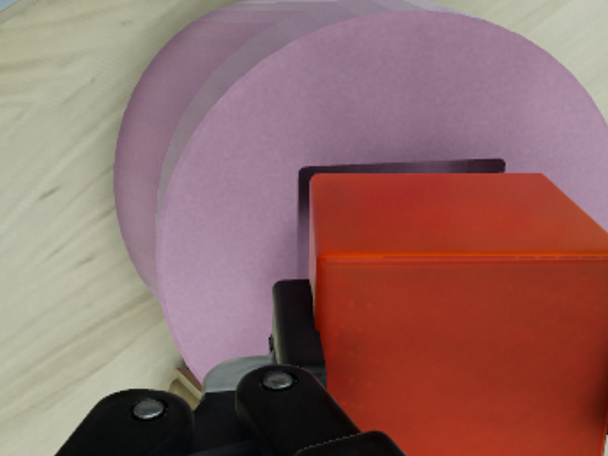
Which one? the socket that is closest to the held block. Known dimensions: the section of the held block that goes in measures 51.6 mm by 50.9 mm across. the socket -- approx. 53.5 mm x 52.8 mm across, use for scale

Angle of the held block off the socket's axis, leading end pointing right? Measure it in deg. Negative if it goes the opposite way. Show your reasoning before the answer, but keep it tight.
Leading end at (420, 280)
50 mm back along its center line: (459, 387)
If it were straight, that would be at (499, 395)
The difference has a component of 40.2 px left
At about 5.57 px/mm, that's 40.2 / 5.57 = 7.2 mm
Its rear end leans asin(7.2 / 50) = 8° that way, so its leading end points right
Answer: 8
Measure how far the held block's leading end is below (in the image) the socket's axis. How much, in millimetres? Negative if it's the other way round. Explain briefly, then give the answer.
Leading end at (420, 280), socket at (397, 259)
Gap along the axis ≈ 29.2 mm
Pushed straight in, it lands at (389, 234)
Its miss has a component of 25.4 px up in the image
Scale that way ≈ 3.58 px/mm
Offset = 25.4 / 3.58 = 7.1 mm
Answer: -7.1
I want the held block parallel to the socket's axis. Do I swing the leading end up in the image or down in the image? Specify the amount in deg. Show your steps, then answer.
Leading end at (420, 280)
50 mm back along its center line: (459, 387)
If it were straight, that would be at (499, 395)
The difference has a component of 9.1 px up in the image
At about 4.99 px/mm, that's 9.1 / 4.99 = 1.8 mm
Its rear end leans asin(1.8 / 50) = 2° that way, so its leading end points down in the image
Answer: 2° up
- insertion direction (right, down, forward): [-0.13, -0.40, 0.91]
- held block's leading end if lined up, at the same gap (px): (429, 308)
